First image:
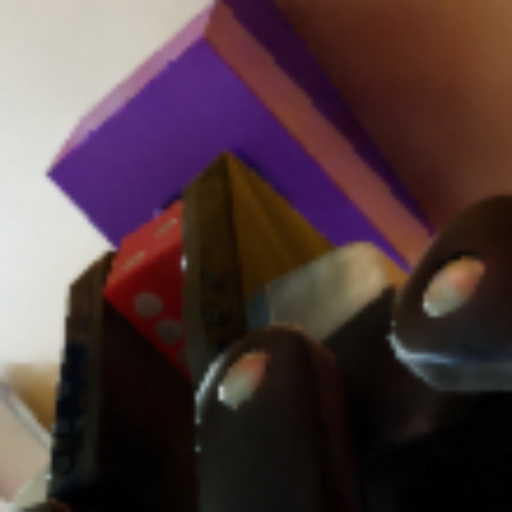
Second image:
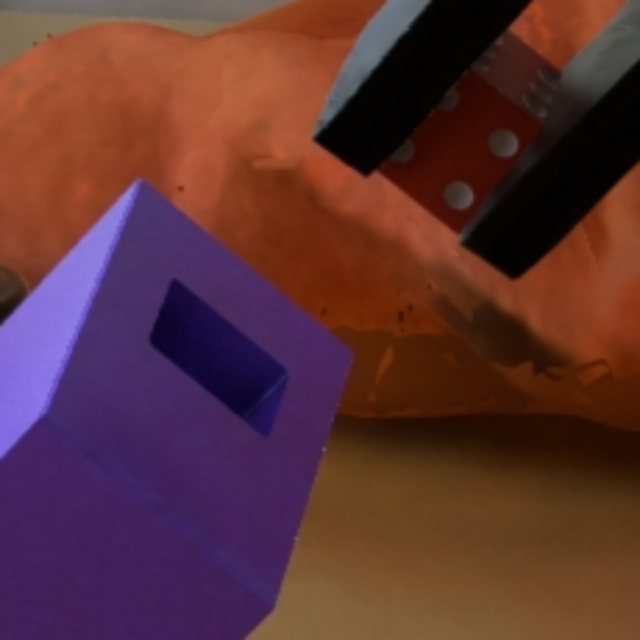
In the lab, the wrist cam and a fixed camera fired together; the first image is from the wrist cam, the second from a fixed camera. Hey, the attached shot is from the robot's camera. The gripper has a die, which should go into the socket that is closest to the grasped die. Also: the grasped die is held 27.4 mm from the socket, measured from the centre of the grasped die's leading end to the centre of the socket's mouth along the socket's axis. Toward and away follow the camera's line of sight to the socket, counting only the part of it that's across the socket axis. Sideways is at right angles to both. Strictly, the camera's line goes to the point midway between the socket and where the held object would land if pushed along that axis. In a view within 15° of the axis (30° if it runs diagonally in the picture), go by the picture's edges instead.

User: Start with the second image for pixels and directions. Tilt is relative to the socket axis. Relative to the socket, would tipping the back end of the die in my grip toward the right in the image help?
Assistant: Yes

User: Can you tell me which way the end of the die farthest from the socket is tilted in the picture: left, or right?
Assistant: Left

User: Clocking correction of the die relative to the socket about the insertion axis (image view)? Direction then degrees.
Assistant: CCW 5 deg

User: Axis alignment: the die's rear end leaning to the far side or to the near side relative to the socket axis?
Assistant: Near side

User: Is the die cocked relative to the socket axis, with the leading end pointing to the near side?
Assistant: No

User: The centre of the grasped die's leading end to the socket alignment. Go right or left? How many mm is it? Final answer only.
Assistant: 2.0 mm left

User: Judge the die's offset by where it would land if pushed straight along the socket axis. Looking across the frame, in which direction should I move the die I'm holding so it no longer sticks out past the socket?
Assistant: To the left.

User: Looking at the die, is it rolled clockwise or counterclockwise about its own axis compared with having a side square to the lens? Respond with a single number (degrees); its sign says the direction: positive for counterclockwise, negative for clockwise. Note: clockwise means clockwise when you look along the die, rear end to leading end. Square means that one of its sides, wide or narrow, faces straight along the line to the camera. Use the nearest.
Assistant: 5

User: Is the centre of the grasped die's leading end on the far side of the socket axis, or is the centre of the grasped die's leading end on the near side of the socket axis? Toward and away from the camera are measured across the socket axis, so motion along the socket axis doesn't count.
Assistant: Far side

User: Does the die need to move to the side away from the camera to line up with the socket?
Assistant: No

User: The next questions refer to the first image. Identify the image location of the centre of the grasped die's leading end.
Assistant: (210,254)

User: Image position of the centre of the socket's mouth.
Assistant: (232,222)

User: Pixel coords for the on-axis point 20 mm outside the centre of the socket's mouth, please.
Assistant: (224,277)

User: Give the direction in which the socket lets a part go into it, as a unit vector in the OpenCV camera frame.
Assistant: [0.04, -0.26, 0.97]

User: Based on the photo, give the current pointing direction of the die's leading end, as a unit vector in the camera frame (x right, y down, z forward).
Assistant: [0.06, -0.32, 0.94]

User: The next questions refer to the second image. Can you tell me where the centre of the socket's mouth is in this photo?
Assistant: (219,357)

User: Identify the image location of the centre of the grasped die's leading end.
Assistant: (425,172)

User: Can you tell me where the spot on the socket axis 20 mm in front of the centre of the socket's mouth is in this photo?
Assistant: (347,224)

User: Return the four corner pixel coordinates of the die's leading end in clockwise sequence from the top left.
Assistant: (382,99), (498,191), (468,247), (350,154)

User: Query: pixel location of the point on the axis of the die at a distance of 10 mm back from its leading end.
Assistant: (485,102)

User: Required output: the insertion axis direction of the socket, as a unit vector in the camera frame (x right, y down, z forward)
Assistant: [-0.61, 0.65, 0.45]

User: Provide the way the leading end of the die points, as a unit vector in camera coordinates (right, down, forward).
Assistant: [-0.55, 0.68, 0.48]

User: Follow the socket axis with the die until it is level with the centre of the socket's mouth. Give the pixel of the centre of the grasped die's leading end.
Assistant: (250,354)

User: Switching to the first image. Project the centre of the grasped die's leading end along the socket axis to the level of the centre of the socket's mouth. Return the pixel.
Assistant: (223,181)

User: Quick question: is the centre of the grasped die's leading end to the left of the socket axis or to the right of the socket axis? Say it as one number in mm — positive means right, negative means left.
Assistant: -2.0

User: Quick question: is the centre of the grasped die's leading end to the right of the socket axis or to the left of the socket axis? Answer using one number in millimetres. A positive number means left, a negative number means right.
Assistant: 2.0
